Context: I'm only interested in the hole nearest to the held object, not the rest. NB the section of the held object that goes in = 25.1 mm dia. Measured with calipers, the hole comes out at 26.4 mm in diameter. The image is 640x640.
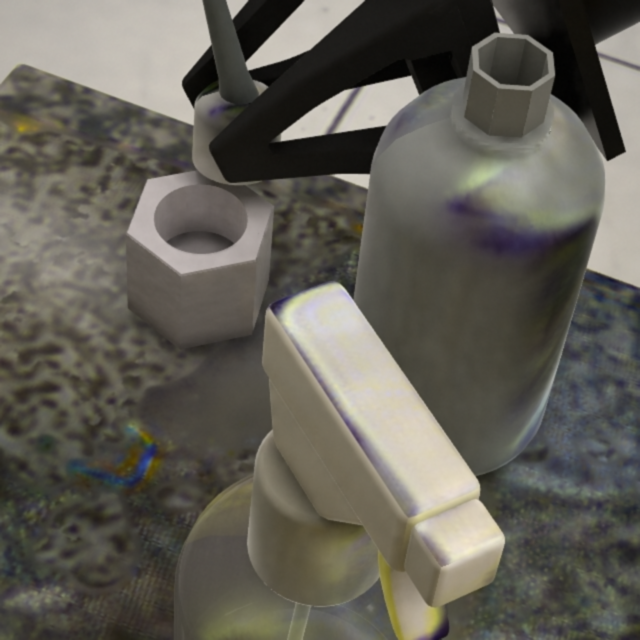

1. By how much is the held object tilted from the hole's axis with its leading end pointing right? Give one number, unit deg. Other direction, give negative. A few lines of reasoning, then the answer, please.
Leading end at (235, 158)
50 mm back along its center line: (246, 9)
If it were straight, that would be at (241, 27)
The difference has a component of 4.7 px right
At about 3.74 px/mm, that's 4.7 / 3.74 = 1.3 mm
Its top leans asin(1.3 / 50) = 1° that way, so its leading end points left
Final answer: -1
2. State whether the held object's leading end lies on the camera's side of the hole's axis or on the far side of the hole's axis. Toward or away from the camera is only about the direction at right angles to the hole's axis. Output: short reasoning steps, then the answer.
Leading end at (235, 158), hole at (200, 218)
Gap along the axis ≈ 3.3 mm
Pushed straight in, it lands at (235, 166)
Its miss has a component of 53.3 px away from the camera
Scale that way ≈ 2.56 px/mm
Offset = 53.3 / 2.56 = 20.8 mm
Final answer: Far side
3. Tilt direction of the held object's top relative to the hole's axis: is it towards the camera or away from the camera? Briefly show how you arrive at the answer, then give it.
If it were straight, the held object would be seen about 44° from end-on
It's seen about 53° from end-on
Its top leans 53 - 44 = 9° away from the camera, so its leading end points towards the camera
Final answer: Away
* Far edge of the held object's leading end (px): (236, 133)
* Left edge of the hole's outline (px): (153, 216)
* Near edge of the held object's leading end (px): (235, 185)
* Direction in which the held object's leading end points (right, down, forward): [-0.09, 0.74, 0.66]
